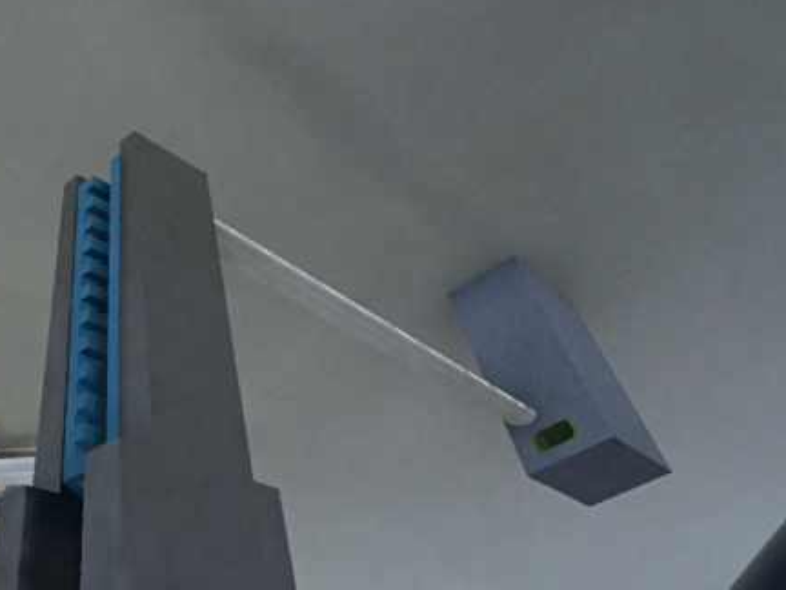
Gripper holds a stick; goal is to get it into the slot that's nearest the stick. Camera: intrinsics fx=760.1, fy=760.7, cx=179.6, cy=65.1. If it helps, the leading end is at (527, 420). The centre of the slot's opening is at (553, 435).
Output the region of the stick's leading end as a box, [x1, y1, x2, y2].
[516, 414, 538, 426]
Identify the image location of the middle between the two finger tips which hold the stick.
(135, 183)
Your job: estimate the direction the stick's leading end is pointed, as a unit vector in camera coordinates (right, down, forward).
[0.71, 0.51, 0.48]
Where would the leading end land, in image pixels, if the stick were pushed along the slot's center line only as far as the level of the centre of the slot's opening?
(536, 425)
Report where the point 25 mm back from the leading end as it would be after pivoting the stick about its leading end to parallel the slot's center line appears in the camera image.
(477, 392)
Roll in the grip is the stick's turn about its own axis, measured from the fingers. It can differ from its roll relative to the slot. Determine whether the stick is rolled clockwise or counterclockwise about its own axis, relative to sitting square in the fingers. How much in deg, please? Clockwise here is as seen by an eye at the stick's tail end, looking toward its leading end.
1° counterclockwise
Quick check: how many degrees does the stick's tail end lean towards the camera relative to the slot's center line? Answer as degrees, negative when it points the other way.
-1
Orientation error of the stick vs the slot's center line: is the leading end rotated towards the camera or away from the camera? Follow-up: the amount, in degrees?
1° towards
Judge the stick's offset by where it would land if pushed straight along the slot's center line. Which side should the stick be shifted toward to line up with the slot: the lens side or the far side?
the lens side
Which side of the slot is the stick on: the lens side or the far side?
the far side
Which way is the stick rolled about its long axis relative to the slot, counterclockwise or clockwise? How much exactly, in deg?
4° clockwise
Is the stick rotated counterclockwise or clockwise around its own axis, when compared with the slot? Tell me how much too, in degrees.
4° clockwise
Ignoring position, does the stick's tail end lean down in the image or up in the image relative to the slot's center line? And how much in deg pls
1° up
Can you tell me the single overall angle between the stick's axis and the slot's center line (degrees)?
1
